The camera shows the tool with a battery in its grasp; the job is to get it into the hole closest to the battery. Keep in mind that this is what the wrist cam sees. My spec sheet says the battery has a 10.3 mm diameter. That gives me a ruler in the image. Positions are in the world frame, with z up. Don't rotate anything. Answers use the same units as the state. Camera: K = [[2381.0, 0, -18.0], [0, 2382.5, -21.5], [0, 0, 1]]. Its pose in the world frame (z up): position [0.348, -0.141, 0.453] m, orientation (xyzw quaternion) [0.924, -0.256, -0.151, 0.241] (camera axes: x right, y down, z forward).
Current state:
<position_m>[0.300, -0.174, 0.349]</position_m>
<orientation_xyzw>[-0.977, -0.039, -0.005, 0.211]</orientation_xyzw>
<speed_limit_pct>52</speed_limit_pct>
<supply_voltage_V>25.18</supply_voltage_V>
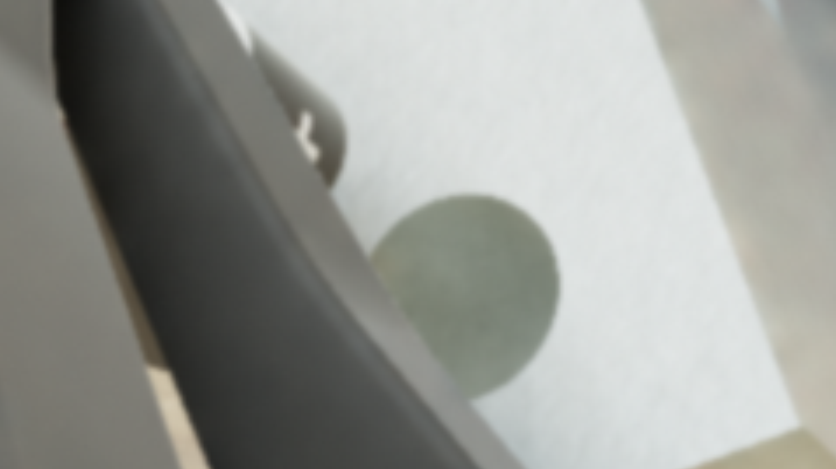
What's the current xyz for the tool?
[0.300, -0.174, 0.349]

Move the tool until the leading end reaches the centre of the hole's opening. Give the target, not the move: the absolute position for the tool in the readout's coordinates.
[0.305, -0.184, 0.352]
